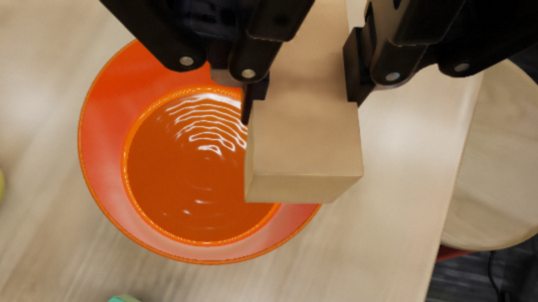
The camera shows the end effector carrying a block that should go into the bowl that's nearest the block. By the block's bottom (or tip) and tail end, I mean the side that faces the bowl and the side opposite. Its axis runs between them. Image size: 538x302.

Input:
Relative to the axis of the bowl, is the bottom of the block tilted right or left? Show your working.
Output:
Bottom at (284, 122)
30 mm back along its center line: (298, 89)
If it were straight, that would be at (302, 91)
The difference has a component of 4.4 px left
At about 2.61 px/mm, that's 4.4 / 2.61 = 1.7 mm
Its tail end leans asin(1.7 / 30) = 3° that way, so its bottom points right
Final answer: Right

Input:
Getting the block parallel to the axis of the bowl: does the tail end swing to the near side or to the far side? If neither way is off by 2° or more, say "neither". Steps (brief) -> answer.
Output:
If it were straight, the block would be seen about 27° from end-on
It's seen about 27° from end-on
Its tail end leans 27 - 27 = 0°
Final answer: neither

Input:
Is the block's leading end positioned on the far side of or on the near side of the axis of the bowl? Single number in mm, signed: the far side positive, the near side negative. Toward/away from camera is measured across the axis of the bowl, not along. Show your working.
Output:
Bottom at (284, 122), bowl at (212, 131)
Gap along the axis ≈ 5.8 mm
Pushed straight in, it lands at (282, 127)
Its miss has a component of 27.0 px to the far side
Scale that way ≈ 1.99 px/mm
Offset = 27.0 / 1.99 = 13.6 mm
Final answer: 13.6
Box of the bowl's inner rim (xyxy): [82, 23, 335, 260]
